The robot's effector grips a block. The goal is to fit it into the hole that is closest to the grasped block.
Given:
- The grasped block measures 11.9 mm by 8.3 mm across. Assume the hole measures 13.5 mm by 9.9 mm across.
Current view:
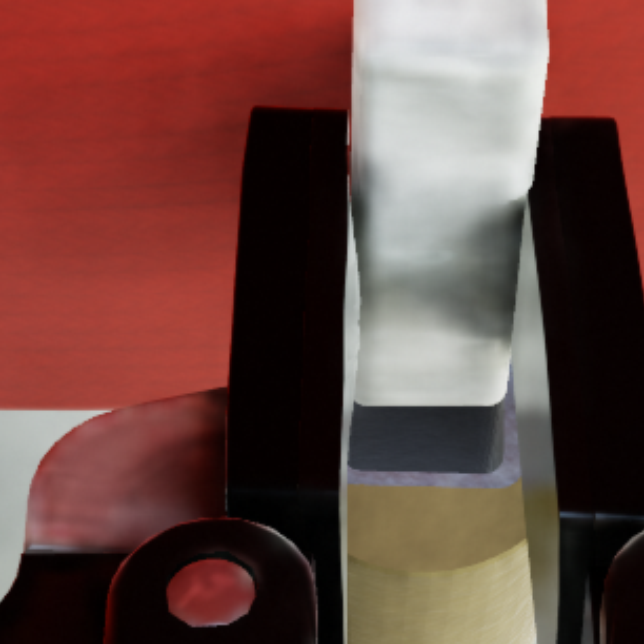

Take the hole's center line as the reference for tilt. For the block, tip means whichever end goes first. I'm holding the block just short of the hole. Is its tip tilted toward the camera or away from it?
Toward the camera.
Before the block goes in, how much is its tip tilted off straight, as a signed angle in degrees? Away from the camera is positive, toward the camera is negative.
-5°
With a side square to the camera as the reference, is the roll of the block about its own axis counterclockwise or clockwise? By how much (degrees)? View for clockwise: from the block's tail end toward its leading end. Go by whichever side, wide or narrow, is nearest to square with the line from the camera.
Counterclockwise, 5°
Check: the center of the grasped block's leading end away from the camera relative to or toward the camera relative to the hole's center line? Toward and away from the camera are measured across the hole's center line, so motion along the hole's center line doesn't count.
Toward
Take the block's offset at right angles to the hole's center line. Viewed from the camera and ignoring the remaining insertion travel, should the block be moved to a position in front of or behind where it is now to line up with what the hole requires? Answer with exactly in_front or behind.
behind
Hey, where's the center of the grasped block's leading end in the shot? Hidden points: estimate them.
(426, 363)
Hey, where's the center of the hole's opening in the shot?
(423, 415)
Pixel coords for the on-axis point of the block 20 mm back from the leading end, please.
(435, 230)
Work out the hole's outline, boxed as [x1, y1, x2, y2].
[339, 358, 504, 474]
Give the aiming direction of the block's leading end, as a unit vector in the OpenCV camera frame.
[-0.05, 0.55, 0.83]
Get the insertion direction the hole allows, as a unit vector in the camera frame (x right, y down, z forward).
[-0.06, 0.48, 0.87]
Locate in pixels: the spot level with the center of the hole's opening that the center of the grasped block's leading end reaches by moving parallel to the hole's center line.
(417, 452)
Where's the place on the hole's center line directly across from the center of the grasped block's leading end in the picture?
(432, 325)
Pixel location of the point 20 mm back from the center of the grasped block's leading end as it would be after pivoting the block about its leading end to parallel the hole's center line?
(438, 251)
